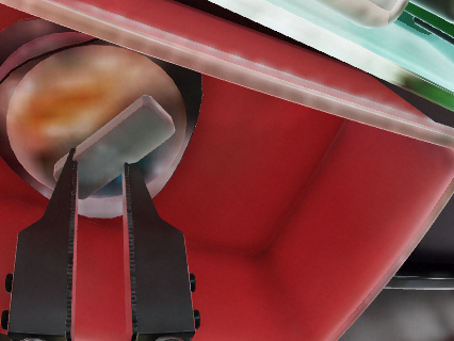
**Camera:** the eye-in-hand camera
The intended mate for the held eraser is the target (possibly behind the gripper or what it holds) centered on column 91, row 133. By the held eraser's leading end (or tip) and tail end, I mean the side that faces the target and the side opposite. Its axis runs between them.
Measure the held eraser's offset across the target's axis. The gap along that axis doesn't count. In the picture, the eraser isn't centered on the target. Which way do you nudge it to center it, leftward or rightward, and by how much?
Leftward, 6.0 mm
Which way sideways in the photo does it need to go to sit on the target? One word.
left
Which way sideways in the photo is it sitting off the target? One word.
right
